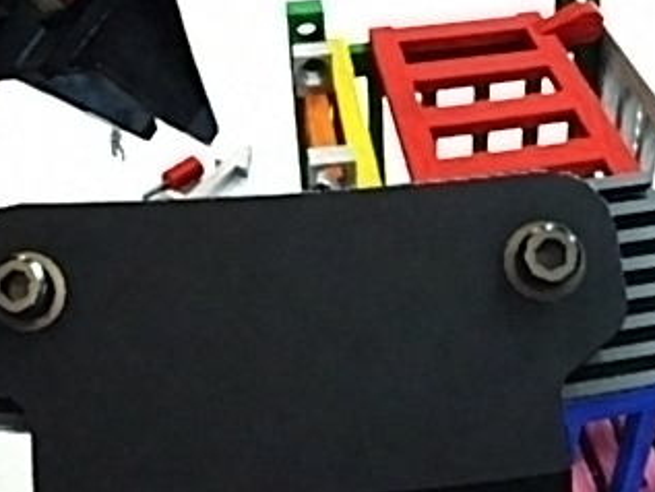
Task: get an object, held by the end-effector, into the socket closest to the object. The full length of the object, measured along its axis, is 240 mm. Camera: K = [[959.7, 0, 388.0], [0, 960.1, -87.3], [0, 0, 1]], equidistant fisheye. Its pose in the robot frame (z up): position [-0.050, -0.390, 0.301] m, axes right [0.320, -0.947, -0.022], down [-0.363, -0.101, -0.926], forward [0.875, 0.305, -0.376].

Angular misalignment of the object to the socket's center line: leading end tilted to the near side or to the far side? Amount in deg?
Can't tell exactly from this view: probably between 17 degrees to the near side and 13 degrees to the far side. I'd look again from closer, or from another side.

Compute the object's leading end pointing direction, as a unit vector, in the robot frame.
[0.92, 0.39, 0.09]

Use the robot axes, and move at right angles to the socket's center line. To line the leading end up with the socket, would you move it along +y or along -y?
-y

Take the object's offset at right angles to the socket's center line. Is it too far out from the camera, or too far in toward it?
Too far in toward the camera, 5.0 mm.

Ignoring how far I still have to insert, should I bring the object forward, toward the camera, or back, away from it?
I should bring it back.

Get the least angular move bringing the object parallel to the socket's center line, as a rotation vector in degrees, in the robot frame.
[-3, 5, 5]

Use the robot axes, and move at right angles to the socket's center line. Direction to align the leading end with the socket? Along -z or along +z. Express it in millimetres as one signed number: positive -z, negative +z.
4.7

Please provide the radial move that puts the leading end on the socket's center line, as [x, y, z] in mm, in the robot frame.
[1.8, -3.5, -4.7]

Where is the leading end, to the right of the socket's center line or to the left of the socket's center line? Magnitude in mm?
Left, 3.5 mm

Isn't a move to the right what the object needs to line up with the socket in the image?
Yes

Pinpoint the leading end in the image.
[321, 176]

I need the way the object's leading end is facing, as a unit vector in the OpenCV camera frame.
[-0.08, -0.45, 0.89]

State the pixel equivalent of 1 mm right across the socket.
3.4

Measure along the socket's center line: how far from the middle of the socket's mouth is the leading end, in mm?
3.7 mm

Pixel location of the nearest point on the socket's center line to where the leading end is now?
[335, 187]

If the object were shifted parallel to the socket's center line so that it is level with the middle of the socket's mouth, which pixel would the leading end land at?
[320, 169]
